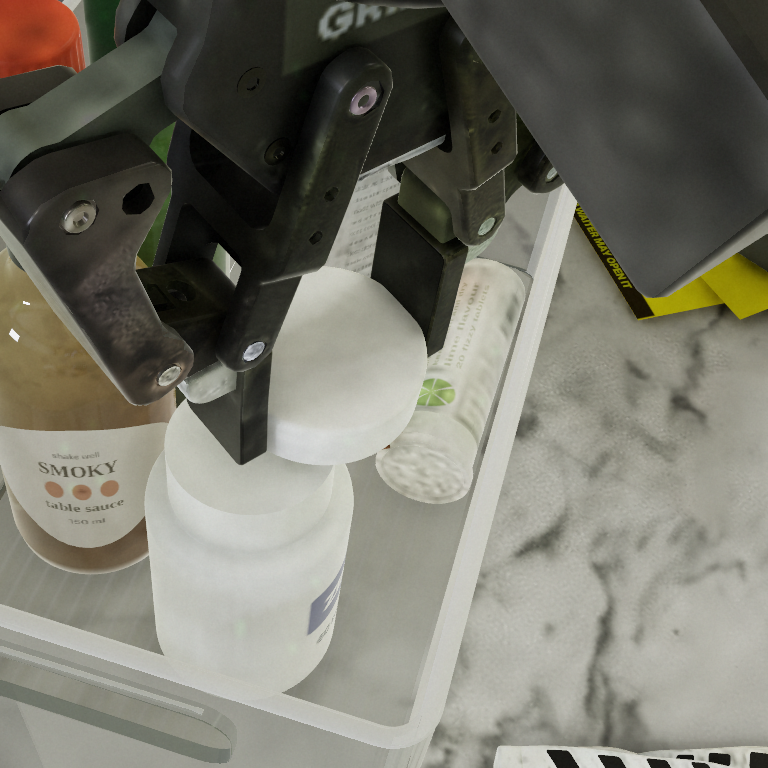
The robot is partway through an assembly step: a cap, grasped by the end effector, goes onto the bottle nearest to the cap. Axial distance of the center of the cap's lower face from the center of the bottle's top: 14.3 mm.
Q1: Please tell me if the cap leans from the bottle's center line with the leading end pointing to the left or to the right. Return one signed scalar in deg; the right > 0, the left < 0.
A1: -3

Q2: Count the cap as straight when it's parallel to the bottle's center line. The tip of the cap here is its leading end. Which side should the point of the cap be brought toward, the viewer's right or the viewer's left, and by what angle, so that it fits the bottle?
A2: The viewer's right, 3°

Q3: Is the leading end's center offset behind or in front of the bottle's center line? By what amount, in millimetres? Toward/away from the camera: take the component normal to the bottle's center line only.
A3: behind, 8.7 mm

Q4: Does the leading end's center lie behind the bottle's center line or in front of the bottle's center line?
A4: behind

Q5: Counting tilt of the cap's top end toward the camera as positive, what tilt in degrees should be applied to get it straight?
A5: -3°

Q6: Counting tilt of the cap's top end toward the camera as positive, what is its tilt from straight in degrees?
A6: 3°

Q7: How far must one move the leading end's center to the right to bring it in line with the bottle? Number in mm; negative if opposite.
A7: -14.7

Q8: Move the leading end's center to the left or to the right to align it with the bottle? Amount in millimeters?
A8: left, 14.7 mm
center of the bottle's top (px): (251, 441)
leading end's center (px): (318, 378)
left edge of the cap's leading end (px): (216, 369)
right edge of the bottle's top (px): (337, 445)
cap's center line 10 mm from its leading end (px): (323, 353)
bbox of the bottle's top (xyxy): [164, 373, 337, 514]
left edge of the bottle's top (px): (163, 436)
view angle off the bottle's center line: 35°
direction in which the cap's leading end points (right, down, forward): [-0.15, 0.56, 0.82]
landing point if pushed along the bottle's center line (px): (315, 414)
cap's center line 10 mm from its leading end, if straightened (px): (320, 351)
